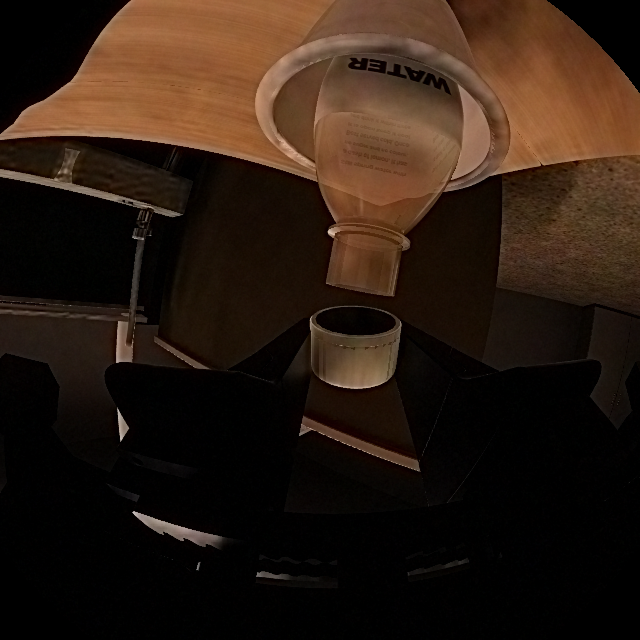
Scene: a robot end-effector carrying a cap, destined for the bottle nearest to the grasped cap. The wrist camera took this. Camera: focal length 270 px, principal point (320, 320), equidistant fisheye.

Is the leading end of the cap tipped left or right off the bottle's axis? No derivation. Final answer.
left
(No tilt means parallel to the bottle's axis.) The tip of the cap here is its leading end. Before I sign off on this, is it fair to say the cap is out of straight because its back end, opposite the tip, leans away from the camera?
Yes
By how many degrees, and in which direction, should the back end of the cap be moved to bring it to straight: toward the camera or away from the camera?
18°, toward the camera
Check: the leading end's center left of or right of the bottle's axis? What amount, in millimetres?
0.5 mm right
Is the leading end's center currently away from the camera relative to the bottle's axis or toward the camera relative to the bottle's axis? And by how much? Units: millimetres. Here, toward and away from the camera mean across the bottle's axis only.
Hard to tell from this view: somewhere between 4.0 mm toward and 18.0 mm away. I'd look again from closer, or from another side.
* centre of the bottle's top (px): (360, 289)
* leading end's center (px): (355, 319)
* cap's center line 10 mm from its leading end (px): (354, 344)
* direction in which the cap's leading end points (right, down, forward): [0.00, -0.94, -0.35]
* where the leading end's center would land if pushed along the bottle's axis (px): (361, 289)
